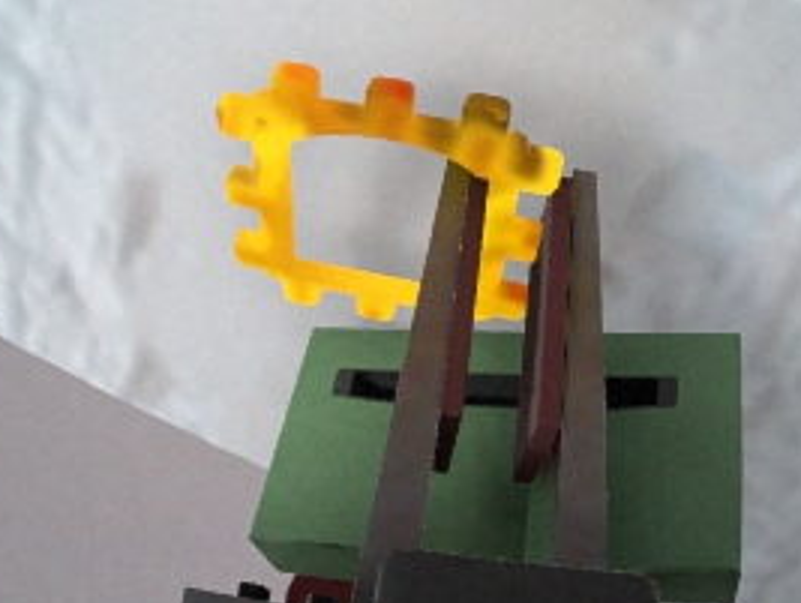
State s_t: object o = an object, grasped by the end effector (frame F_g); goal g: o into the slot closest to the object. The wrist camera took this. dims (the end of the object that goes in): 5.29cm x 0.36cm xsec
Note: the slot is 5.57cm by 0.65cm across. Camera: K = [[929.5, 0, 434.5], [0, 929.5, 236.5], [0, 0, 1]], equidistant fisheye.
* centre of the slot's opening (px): [499, 390]
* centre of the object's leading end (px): [376, 314]
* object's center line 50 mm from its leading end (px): [387, 103]
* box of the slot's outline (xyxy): [351, 371, 657, 408]
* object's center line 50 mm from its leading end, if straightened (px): [292, 107]
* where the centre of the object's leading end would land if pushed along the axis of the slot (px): [385, 335]

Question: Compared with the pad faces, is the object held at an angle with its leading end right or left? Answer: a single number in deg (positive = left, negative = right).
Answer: -1

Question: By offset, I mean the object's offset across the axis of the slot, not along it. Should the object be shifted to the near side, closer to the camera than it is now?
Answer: Yes

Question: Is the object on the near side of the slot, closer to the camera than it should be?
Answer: No

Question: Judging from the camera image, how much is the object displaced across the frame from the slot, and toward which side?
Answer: 16.2 mm toward the left

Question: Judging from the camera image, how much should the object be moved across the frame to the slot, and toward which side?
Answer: 16.2 mm toward the right

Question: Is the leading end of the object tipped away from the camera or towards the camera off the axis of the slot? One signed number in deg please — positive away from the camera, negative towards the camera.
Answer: 5

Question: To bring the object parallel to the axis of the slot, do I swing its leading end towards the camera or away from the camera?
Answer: towards

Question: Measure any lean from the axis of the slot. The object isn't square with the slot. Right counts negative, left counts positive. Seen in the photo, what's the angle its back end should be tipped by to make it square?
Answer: 15°
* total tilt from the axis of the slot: 16 degrees
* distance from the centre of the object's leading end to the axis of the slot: 26.3 mm
